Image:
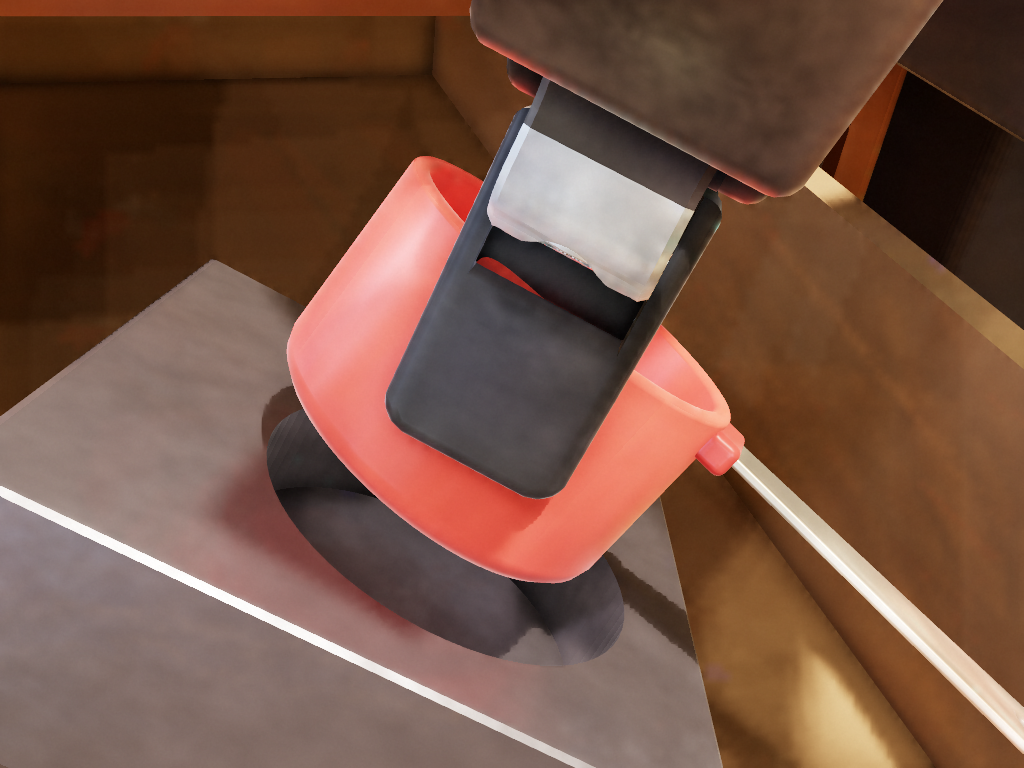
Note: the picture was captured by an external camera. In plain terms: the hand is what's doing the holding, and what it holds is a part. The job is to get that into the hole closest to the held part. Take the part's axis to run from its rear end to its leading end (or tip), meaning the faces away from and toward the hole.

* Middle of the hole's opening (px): (453,519)
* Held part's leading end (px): (435,454)
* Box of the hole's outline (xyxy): [266, 404, 623, 665]
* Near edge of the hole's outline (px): (402,617)
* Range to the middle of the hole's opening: 14.9 cm
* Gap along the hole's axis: 9.2 mm
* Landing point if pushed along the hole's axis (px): (405,506)
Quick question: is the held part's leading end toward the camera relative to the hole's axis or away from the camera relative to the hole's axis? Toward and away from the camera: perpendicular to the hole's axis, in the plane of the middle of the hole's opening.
Toward
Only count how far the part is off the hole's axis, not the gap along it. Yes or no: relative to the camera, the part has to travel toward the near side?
No
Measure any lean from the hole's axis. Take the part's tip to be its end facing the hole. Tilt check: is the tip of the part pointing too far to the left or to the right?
left
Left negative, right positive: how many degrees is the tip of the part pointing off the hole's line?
-9.4°
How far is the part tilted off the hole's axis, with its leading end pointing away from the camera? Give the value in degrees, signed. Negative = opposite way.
-2.9
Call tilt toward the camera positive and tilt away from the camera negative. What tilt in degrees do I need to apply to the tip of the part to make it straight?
-2.9°
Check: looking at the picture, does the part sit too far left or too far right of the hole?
Too far left
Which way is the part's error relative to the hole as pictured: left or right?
Left
